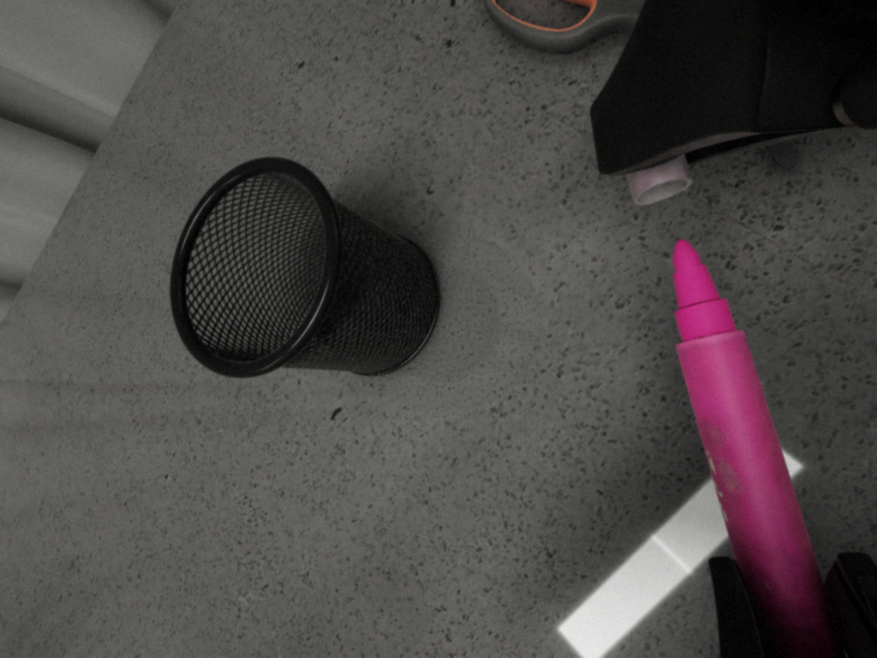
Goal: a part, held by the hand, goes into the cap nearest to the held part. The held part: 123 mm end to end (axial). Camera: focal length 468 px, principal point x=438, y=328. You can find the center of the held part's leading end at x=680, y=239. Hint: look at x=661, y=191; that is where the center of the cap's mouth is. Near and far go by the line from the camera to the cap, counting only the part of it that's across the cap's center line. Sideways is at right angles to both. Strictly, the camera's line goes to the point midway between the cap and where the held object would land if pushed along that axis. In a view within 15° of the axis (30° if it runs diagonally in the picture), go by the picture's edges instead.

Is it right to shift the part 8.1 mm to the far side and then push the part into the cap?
Yes. It's already straight, so go ahead.
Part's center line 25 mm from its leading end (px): x=708, y=337
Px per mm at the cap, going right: 4.2
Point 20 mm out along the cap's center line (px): x=682, y=261
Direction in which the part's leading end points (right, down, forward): [-0.19, -0.97, 0.16]
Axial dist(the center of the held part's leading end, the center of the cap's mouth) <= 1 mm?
No
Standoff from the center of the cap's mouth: 16.1 mm
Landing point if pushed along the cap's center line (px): x=662, y=181
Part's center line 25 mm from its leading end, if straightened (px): x=709, y=336
